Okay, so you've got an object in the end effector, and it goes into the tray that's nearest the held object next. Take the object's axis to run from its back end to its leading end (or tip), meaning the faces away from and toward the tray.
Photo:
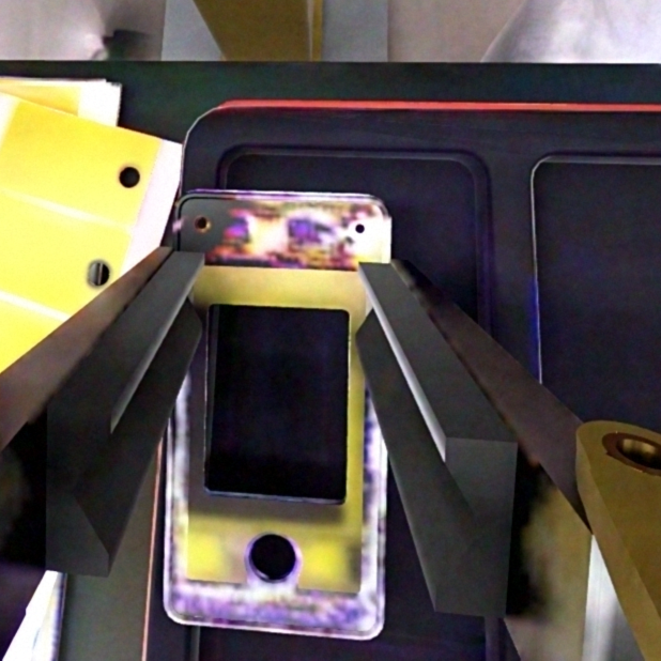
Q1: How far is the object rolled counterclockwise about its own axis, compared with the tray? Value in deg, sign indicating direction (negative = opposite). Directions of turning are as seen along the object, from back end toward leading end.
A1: +1
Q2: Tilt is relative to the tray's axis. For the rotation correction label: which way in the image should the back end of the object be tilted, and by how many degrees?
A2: Left, 5°
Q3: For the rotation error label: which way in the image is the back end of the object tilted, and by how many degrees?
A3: Right, 5°
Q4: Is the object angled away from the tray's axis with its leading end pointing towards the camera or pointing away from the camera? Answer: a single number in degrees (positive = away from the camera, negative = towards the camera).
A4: -9
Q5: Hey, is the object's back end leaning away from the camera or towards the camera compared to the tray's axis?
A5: away
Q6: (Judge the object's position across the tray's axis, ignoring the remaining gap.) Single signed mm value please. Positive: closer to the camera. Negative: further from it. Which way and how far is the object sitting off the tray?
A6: 7.4
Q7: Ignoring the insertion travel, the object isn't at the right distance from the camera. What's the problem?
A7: It's too close to the camera.
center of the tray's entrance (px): [343, 426]
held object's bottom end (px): [276, 399]
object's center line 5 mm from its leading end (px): [276, 409]
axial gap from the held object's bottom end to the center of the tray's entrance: 10.6 mm
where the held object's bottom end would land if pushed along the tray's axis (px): [280, 387]
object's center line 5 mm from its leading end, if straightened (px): [274, 405]
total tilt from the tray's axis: 10°
